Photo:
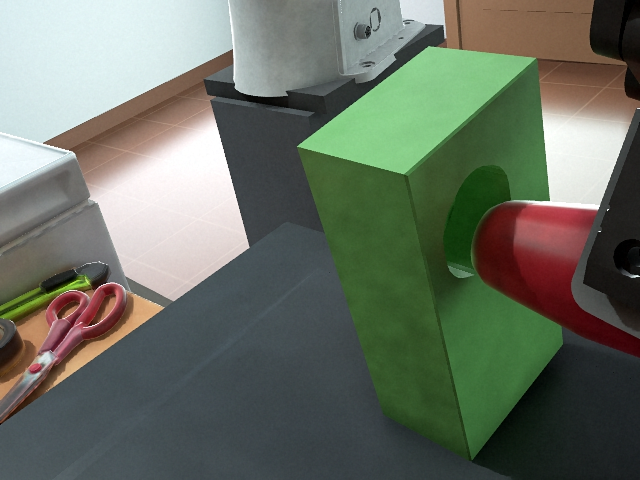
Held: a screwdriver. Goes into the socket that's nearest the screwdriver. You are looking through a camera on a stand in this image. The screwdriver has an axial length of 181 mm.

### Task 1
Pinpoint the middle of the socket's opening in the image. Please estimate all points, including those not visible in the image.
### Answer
[478, 222]
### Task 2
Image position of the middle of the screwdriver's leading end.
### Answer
[486, 238]
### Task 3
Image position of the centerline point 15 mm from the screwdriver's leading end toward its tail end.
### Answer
[543, 255]
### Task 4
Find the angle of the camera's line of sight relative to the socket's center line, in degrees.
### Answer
60
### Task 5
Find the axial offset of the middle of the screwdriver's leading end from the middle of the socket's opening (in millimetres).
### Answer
3
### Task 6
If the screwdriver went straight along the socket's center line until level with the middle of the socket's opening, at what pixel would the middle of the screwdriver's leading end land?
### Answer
[475, 235]
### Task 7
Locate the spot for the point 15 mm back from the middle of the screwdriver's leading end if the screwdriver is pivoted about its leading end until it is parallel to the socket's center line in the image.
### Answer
[543, 256]
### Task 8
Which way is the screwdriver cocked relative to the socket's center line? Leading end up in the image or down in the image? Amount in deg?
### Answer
1° down
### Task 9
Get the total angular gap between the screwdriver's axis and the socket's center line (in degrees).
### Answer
1
